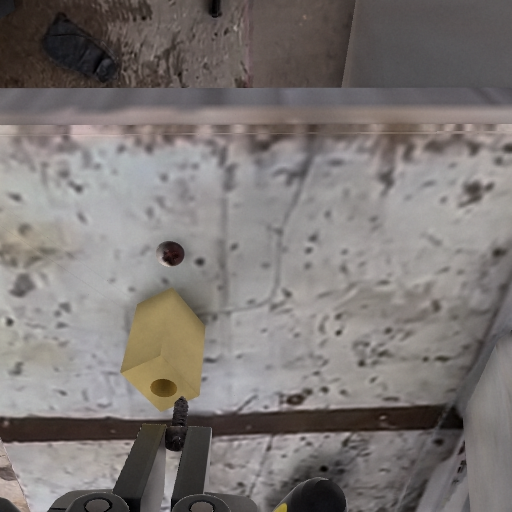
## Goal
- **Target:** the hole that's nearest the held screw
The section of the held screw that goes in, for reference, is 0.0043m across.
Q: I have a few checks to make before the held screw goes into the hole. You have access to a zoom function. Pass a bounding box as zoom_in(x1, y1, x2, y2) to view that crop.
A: zoom_in(130, 370, 260, 500)
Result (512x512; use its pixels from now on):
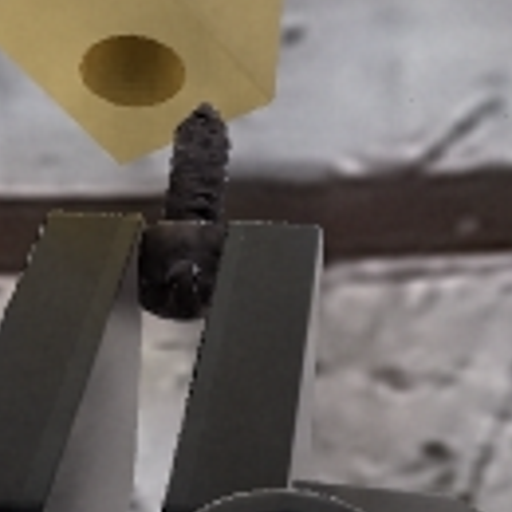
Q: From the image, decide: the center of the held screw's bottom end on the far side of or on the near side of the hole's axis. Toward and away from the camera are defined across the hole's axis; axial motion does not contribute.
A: near side
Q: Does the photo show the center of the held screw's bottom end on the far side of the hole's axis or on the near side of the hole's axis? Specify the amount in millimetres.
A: near side, 2.2 mm
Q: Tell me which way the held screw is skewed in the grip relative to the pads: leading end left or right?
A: left
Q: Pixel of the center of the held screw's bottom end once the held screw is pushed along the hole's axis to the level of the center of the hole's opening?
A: x=210, y=61
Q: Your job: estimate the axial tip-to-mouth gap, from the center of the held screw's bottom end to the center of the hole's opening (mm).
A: 4.6 mm
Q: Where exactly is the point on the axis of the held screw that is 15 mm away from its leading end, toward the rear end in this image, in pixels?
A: x=183, y=272
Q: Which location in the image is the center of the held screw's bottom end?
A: x=204, y=107
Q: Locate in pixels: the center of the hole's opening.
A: x=132, y=71
